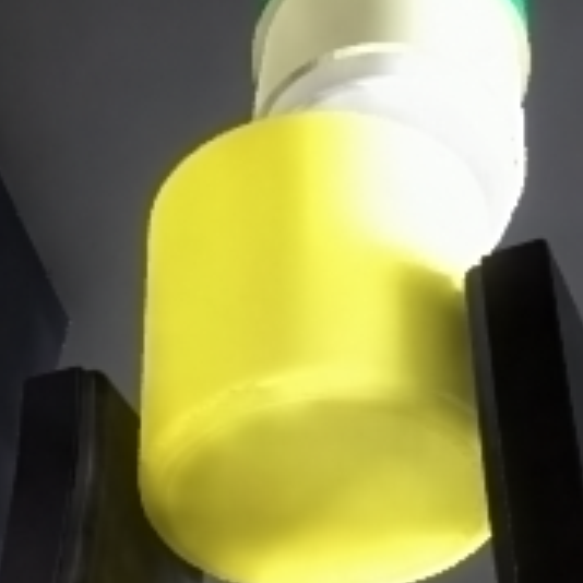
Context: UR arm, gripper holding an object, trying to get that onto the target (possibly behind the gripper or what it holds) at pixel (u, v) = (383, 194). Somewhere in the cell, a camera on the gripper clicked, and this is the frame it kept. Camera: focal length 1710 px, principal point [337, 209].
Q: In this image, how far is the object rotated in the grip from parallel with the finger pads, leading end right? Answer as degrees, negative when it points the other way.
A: -0.3
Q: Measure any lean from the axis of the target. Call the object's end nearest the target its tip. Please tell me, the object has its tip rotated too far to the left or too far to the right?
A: Too far to the left.
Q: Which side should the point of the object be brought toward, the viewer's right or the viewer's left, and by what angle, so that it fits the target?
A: The viewer's right, 5.7°
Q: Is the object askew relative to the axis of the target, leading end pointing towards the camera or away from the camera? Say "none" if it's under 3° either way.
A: Towards
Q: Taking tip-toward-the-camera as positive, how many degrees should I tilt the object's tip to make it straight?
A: -11.7 degrees
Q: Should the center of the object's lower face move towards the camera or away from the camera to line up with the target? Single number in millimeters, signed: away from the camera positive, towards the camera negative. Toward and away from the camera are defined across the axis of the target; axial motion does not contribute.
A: 0
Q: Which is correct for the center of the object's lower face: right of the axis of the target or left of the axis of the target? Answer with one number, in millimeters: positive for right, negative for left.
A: -6
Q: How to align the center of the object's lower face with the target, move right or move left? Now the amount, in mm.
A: Right, 6 mm
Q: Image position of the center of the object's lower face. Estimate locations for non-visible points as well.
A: [318, 235]
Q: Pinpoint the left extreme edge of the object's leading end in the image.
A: [149, 234]
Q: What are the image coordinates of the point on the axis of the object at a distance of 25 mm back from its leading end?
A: [328, 458]
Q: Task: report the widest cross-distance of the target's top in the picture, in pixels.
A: 262 px
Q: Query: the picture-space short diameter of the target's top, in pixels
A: 219 px
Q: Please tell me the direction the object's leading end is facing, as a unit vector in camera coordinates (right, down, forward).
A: [-0.04, -0.71, 0.70]
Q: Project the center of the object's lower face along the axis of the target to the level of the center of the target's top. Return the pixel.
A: [323, 193]
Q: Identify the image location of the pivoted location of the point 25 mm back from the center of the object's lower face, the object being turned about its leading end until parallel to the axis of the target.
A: [300, 413]
